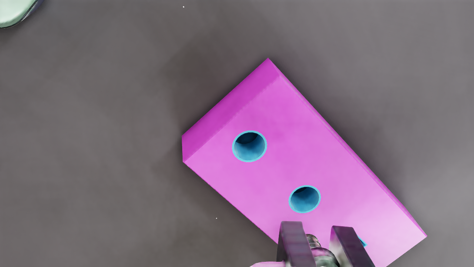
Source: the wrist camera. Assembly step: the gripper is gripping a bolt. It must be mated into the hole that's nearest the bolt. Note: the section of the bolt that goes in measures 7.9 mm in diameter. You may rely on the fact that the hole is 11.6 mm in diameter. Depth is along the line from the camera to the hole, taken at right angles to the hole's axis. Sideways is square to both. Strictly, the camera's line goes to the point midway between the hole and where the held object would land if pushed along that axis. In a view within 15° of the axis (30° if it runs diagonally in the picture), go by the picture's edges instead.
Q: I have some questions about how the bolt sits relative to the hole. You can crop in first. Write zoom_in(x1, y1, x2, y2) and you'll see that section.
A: zoom_in(240, 157, 350, 267)
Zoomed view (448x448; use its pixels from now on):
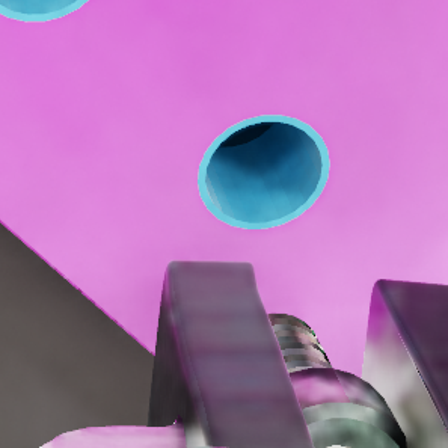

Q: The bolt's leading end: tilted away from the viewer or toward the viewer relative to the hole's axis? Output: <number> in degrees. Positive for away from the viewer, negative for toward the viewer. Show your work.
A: If it were straight, the bolt would be seen about 41° from end-on
It's seen about 26° from end-on
Its rear end leans 41 - 26 = 15° toward the viewer, so its leading end points away from the viewer
Answer: 15
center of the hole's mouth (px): (263, 172)
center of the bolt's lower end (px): (275, 356)
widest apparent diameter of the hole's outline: 120 px
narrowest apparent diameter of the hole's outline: 98 px
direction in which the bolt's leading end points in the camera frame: [-0.05, -0.19, 0.98]
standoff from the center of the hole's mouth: 25.5 mm
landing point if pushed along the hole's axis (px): (209, 193)
